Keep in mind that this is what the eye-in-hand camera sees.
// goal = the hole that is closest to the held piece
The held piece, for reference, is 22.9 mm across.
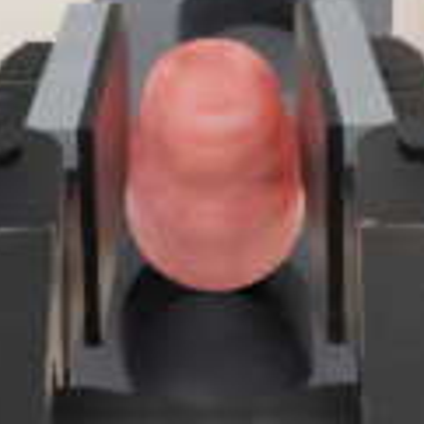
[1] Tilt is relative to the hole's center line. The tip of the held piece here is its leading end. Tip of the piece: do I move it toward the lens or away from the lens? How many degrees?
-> Toward the lens, 5.2°

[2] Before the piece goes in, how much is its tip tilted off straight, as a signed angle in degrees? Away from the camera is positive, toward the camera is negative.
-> +5.2°

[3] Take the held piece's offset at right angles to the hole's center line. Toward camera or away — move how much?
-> 3 mm toward the camera.
